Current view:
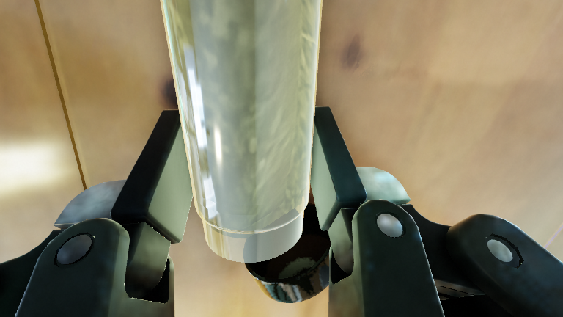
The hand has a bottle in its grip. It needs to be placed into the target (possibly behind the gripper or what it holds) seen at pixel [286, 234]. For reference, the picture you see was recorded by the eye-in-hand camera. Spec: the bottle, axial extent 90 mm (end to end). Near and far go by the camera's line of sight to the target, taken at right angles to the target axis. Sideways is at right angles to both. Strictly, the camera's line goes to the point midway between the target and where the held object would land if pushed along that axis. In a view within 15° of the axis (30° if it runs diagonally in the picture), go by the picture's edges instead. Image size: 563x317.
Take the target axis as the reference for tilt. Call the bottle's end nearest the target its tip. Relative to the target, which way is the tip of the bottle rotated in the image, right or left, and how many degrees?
Left, 21 degrees

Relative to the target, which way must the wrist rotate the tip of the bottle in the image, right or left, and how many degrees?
Right, 21 degrees

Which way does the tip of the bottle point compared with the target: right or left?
Left

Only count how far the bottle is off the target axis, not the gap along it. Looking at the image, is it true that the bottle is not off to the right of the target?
Yes

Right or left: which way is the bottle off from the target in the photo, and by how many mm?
Left, 9.8 mm
